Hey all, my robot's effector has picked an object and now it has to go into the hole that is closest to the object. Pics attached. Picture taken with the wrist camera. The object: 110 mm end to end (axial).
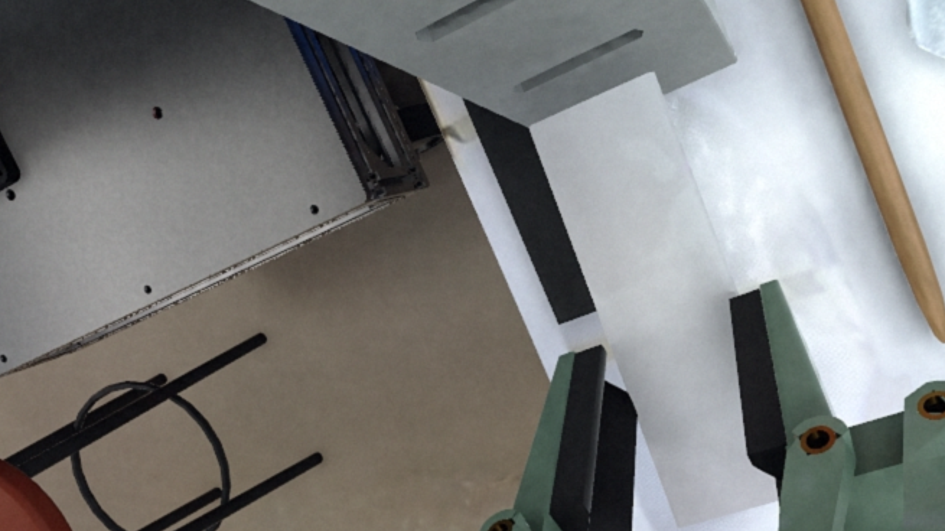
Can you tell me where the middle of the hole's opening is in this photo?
(576, 61)
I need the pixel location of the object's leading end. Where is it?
(589, 100)
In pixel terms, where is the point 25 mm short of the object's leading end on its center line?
(624, 191)
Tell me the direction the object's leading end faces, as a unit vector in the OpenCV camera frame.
[-0.35, -0.94, 0.04]
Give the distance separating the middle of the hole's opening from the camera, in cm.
20.5 cm
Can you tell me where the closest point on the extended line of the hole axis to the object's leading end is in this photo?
(590, 101)
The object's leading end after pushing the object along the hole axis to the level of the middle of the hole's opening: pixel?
(575, 60)
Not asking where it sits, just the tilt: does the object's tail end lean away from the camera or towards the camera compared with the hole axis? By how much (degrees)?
5° away
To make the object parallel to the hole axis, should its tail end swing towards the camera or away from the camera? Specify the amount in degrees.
5° towards
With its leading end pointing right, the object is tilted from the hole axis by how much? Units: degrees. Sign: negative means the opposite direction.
-1
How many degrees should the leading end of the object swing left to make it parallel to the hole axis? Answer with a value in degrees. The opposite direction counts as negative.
-1
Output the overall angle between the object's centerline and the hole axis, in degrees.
5
